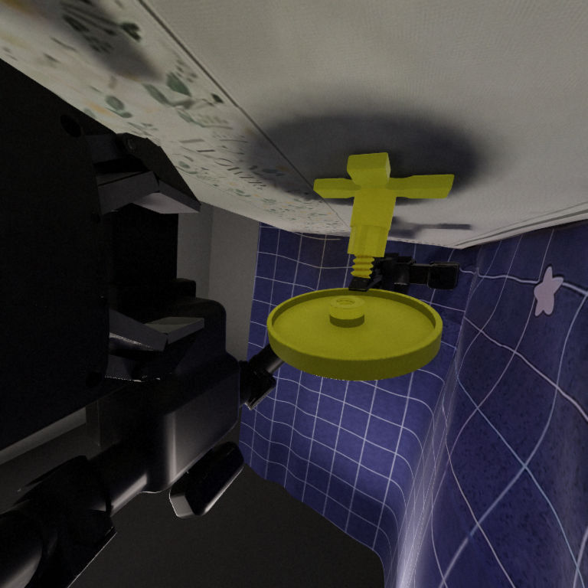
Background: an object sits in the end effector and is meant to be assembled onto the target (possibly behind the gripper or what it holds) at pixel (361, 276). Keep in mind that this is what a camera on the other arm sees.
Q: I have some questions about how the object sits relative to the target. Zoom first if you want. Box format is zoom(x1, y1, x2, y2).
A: zoom(310, 260, 410, 360)
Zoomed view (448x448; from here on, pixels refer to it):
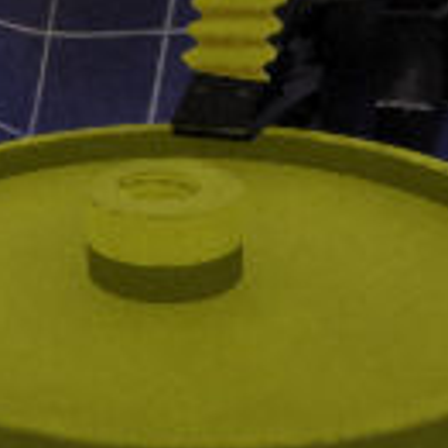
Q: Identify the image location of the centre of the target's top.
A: (229, 73)
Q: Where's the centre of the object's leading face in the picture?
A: (161, 186)
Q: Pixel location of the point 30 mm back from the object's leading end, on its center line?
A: (164, 288)
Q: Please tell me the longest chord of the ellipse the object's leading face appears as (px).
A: 159 px
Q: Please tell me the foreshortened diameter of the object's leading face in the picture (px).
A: 56 px
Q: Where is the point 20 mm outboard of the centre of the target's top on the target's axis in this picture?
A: (215, 152)
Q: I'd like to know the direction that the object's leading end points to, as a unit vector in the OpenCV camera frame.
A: [-0.10, -0.95, -0.31]
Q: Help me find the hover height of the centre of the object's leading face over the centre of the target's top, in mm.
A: 32 mm
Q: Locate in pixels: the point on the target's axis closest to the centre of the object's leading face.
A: (206, 199)
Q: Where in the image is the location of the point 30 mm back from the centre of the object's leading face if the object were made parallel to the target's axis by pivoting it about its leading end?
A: (143, 294)
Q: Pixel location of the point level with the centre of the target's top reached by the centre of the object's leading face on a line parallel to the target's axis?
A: (182, 65)
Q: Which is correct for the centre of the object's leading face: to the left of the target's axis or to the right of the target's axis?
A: left
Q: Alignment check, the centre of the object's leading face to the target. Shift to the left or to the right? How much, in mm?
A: right, 12 mm
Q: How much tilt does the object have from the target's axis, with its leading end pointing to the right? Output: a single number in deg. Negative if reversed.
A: -10
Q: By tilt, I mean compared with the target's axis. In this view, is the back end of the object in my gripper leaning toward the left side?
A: No
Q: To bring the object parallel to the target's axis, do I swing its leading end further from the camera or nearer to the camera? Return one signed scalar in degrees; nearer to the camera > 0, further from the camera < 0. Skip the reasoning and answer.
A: -11
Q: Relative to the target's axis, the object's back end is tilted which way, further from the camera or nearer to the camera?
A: further
